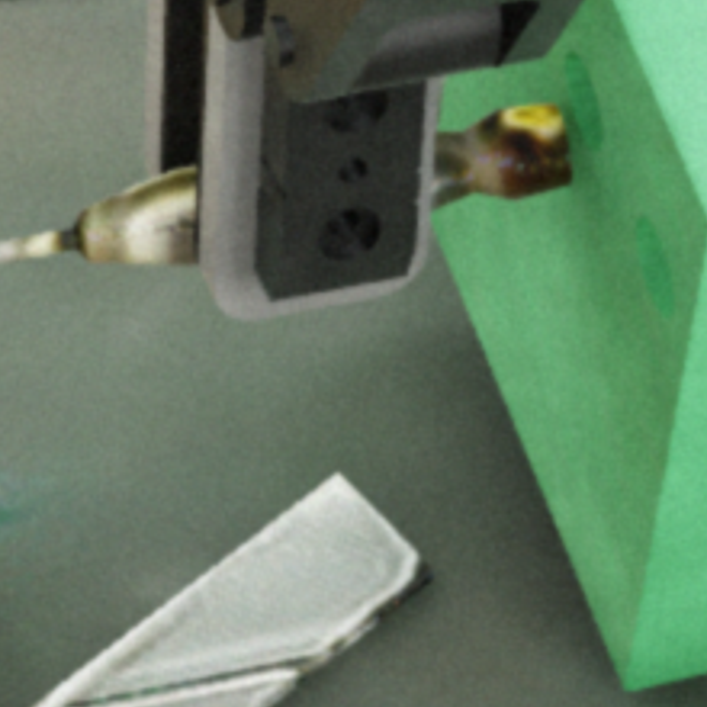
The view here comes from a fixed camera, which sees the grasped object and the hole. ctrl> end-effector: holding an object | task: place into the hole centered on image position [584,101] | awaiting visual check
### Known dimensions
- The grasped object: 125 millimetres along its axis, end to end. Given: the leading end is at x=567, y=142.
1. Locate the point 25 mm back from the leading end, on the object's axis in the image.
x=329, y=188
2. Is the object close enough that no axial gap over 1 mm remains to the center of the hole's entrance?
yes
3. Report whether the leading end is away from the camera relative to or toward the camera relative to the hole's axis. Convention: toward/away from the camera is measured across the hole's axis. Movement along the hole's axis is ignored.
away
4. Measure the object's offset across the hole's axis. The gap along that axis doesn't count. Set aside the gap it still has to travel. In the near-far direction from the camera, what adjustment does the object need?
Move it nearer the camera.
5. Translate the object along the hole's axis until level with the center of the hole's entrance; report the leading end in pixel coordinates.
x=572, y=141
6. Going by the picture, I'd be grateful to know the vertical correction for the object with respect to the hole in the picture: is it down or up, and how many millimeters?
Up, 3.6 mm
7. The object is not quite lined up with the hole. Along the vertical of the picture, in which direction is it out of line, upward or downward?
Downward
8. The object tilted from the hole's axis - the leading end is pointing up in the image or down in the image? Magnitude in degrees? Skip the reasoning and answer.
down, 2°
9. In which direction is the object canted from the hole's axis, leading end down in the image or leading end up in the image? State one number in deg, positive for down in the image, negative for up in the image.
2
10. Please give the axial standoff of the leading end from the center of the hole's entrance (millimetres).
0.5 mm
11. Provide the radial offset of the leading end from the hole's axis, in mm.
8.1 mm
